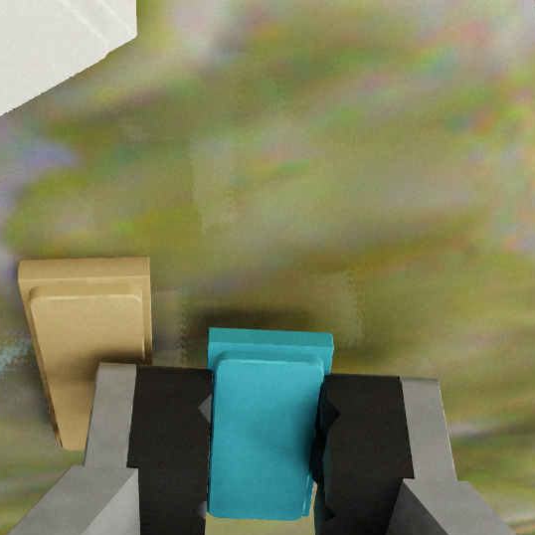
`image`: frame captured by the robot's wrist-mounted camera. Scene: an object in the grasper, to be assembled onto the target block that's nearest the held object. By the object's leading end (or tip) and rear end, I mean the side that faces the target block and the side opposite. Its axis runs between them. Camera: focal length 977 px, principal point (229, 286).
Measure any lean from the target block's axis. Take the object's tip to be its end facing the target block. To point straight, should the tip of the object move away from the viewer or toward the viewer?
toward

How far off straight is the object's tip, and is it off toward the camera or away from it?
21°, away from the camera

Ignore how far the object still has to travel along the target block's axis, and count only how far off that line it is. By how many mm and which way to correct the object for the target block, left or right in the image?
22.5 mm left

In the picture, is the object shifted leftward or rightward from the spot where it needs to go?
It's shifted rightward.

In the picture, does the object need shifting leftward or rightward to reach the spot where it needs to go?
It needs shifting leftward.

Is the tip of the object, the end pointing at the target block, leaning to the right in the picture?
Yes

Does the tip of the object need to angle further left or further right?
Further left

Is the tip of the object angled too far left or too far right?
Too far right
